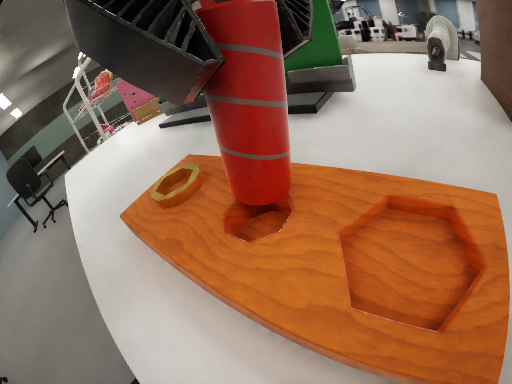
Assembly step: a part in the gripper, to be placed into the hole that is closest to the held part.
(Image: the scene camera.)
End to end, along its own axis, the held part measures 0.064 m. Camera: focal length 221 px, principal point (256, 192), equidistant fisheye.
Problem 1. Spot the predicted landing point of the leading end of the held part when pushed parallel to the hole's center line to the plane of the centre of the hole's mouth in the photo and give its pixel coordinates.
(264, 193)
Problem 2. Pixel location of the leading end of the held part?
(261, 184)
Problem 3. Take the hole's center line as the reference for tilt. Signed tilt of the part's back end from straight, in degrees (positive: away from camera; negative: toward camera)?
-8°
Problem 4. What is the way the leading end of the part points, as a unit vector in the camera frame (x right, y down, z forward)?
[0.14, 0.72, 0.68]
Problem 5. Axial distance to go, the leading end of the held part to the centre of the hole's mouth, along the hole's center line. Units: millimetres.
5 mm
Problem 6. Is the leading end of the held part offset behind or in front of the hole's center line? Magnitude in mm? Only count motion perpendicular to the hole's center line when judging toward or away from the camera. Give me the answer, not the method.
behind, 8 mm
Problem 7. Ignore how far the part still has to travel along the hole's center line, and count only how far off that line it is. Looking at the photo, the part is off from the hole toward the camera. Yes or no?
No
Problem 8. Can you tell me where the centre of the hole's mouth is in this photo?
(256, 211)
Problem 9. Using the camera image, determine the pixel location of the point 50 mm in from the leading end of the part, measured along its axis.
(238, 51)
